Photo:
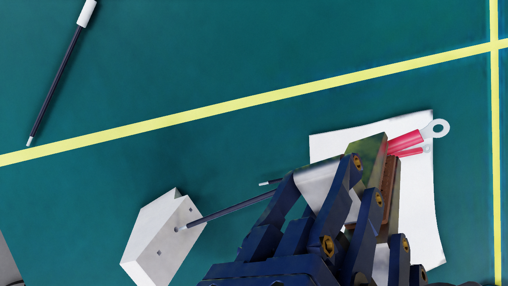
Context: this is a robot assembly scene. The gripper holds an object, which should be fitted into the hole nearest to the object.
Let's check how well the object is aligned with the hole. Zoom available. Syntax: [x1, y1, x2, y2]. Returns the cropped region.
[130, 180, 230, 280]
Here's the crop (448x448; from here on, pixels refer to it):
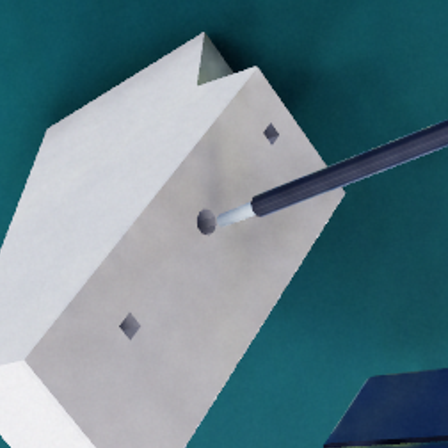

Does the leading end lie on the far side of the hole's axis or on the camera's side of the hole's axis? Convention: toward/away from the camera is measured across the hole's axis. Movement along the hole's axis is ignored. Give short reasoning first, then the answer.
Leading end at (221, 220), hole at (206, 222)
Gap along the axis ≈ 2.1 mm
Pushed straight in, it lands at (213, 222)
Its miss has a component of 6.6 px away from the camera
Scale that way ≈ 4.05 px/mm
Offset = 6.6 / 4.05 = 1.6 mm
=> Far side

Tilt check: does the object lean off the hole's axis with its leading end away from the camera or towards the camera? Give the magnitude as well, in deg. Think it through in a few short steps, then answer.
Leading end at (221, 220)
50 mm back along its center line: (425, 141)
If it were straight, that would be at (433, 162)
The difference has a component of 1.4 px towards the camera
At about 3.61 px/mm, that's 1.4 / 3.61 = 0.4 mm
Its rear end leans asin(0.4 / 50) = 0° that way
=> 0 degrees

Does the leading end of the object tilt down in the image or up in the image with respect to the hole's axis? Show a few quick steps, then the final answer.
Leading end at (221, 220)
50 mm back along its center line: (425, 141)
If it were straight, that would be at (433, 162)
The difference has a component of 22.2 px up in the image
At about 6.08 px/mm, that's 22.2 / 6.08 = 3.7 mm
Its rear end leans asin(3.7 / 50) = 4° that way, so its leading end points down in the image
=> Down
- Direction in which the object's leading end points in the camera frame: [-0.80, 0.39, 0.46]
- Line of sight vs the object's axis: 45 degrees
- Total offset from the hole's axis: 1.7 mm
